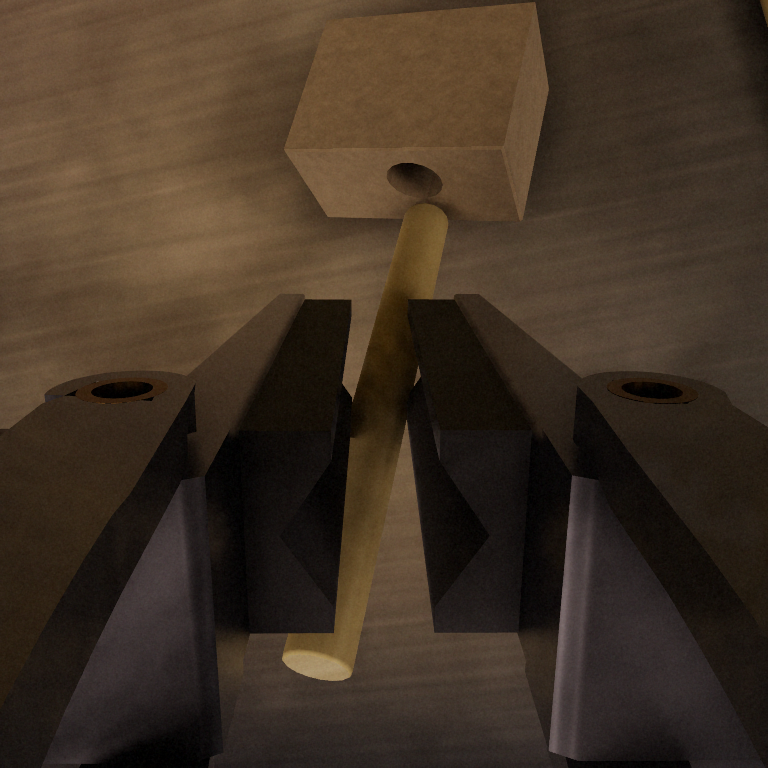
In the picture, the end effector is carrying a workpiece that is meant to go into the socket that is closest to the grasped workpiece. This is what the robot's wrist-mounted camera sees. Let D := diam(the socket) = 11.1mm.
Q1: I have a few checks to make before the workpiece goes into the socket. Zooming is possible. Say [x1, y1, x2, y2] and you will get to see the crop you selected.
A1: [270, 120, 590, 440]
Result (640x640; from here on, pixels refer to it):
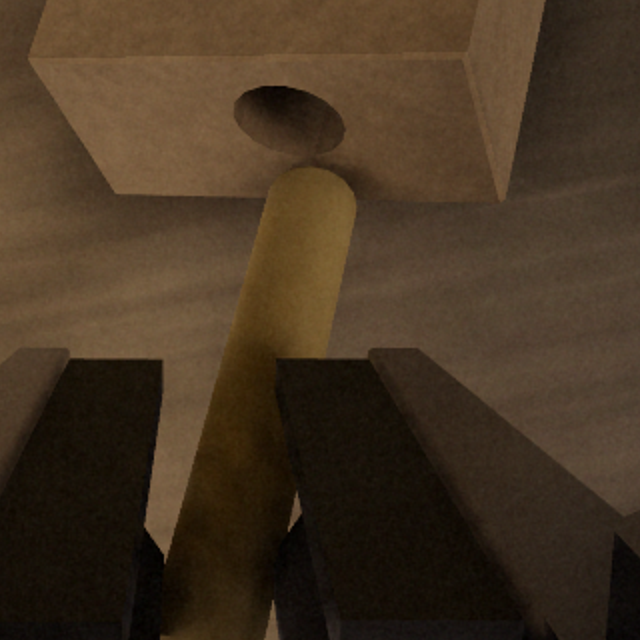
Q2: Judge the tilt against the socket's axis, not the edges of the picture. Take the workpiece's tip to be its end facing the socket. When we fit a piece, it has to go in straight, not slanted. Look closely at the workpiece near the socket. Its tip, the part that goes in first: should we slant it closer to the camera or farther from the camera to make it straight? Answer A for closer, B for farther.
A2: A
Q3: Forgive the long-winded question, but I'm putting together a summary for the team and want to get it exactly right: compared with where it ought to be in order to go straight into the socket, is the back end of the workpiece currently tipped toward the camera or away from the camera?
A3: Toward
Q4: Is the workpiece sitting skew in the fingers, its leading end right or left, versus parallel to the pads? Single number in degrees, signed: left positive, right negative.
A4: -11
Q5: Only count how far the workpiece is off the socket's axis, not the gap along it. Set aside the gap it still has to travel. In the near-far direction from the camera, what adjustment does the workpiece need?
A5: Move it nearer the camera.
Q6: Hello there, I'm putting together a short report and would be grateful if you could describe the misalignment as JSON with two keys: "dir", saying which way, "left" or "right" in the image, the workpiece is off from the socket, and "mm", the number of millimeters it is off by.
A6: {"dir": "right", "mm": 4}
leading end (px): (312, 201)
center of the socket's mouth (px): (289, 121)
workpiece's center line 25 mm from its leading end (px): (271, 367)
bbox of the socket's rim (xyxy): [233, 85, 344, 155]
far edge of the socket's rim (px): (281, 153)
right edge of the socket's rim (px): (345, 136)
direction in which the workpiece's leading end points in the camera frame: [0.19, -0.76, 0.63]
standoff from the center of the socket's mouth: 3 mm
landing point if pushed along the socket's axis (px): (317, 180)
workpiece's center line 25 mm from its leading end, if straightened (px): (258, 418)
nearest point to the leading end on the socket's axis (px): (283, 143)
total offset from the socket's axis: 10 mm
